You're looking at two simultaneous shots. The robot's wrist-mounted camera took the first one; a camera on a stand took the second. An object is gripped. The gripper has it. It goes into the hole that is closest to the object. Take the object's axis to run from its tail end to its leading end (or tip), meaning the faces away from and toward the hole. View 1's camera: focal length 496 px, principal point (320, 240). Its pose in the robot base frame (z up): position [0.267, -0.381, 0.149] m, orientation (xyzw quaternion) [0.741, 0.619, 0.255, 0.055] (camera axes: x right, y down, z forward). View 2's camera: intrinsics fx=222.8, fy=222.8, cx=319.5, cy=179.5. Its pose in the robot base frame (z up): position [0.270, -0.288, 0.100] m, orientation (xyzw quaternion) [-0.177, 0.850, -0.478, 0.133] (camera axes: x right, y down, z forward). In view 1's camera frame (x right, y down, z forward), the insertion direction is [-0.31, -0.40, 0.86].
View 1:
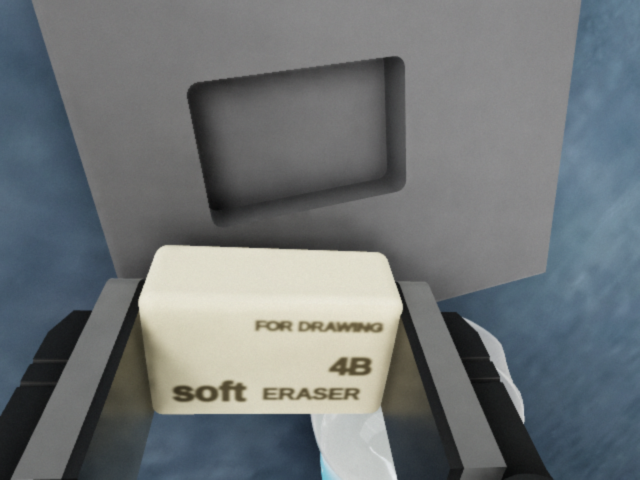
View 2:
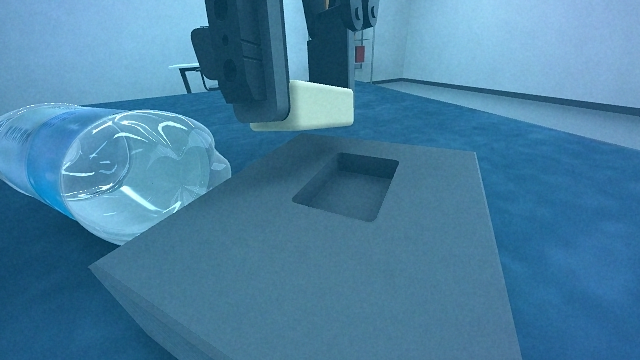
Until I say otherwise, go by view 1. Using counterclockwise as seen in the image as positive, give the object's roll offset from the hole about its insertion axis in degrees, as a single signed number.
-9

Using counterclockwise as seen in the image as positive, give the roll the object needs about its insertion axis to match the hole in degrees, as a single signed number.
9

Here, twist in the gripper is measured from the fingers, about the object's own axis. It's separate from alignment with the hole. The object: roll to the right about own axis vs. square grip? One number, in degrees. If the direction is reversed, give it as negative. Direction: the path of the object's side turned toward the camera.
1

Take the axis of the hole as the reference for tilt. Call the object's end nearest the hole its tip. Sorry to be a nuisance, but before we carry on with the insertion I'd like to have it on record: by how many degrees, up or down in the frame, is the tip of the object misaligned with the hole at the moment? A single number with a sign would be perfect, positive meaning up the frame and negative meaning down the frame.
+7°

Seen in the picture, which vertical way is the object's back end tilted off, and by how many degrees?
Down, 7°

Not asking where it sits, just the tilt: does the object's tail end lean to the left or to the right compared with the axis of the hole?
Left

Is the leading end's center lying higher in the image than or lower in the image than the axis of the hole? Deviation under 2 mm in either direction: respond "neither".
Lower

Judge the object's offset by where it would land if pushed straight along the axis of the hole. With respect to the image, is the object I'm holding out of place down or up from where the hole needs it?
down
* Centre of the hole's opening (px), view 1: (308, 143)
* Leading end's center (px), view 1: (272, 302)
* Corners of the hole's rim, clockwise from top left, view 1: (184, 84), (404, 54), (406, 189), (213, 229)
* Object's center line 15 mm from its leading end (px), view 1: (271, 361)
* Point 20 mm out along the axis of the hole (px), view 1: (344, 171)
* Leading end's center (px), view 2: (306, 128)
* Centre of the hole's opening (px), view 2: (351, 178)
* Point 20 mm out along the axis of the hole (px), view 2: (352, 124)
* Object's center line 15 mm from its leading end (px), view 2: (304, 91)
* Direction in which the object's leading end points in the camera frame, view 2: [0.04, 0.96, 0.26]
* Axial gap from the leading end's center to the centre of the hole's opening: 12 mm
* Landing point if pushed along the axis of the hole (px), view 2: (308, 154)
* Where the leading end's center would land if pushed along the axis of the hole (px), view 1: (258, 272)

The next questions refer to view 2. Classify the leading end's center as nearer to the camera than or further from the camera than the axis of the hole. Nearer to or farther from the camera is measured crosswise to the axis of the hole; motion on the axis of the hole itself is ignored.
Further
